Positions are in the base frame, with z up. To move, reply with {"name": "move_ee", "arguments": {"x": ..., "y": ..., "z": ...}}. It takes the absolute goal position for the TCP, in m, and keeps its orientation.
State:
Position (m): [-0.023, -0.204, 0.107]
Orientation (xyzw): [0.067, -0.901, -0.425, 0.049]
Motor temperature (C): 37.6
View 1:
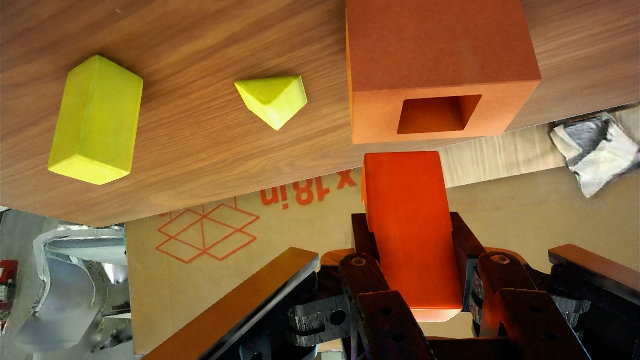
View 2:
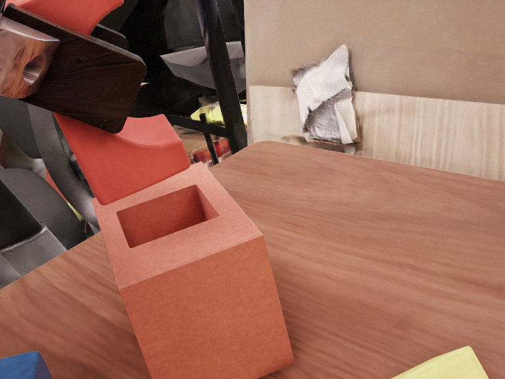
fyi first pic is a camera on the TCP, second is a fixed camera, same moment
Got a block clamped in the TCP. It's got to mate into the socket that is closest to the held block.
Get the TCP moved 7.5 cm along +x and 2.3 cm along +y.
{"name": "move_ee", "arguments": {"x": 0.052, "y": -0.181, "z": 0.107}}
